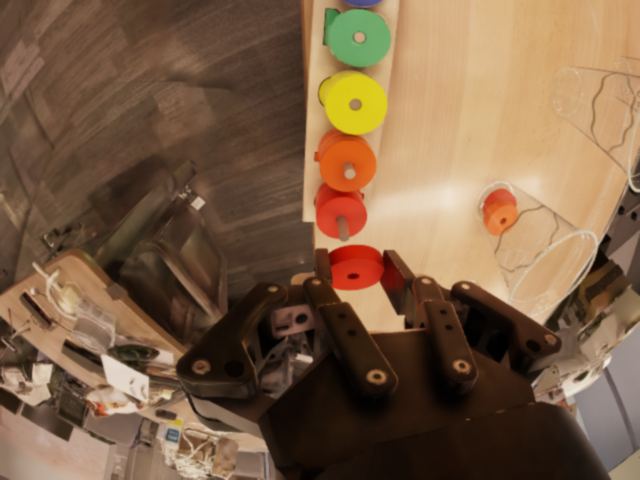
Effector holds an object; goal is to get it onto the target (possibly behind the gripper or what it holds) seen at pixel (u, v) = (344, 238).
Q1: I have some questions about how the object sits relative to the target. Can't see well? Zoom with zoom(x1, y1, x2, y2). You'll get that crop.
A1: zoom(300, 220, 400, 320)
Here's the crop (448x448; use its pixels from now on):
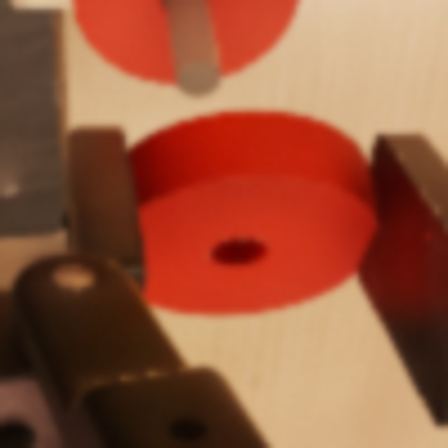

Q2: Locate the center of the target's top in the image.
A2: (199,81)

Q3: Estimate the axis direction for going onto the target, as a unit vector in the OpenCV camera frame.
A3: [-0.04, -0.63, 0.78]

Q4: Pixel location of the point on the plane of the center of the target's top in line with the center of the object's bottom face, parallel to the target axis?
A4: (217,92)

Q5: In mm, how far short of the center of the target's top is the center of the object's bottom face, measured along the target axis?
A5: 21 mm

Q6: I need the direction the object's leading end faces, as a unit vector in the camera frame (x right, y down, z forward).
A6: [-0.03, -0.79, 0.61]

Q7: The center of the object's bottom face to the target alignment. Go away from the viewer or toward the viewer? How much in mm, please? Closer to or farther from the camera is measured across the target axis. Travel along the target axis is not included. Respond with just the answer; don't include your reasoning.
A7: toward, 3 mm

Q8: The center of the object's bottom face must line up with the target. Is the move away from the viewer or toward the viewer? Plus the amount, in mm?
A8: toward, 3 mm

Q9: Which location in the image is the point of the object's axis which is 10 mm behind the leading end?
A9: (242,252)

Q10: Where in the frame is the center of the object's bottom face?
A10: (235,188)

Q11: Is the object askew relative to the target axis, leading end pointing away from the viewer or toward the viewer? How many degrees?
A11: toward, 13 degrees

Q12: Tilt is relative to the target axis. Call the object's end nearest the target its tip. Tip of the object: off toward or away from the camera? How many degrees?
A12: Toward, 13°

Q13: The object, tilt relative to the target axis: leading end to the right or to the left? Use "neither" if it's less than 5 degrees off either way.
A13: neither

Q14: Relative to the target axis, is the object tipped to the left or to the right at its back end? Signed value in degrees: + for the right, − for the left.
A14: -3
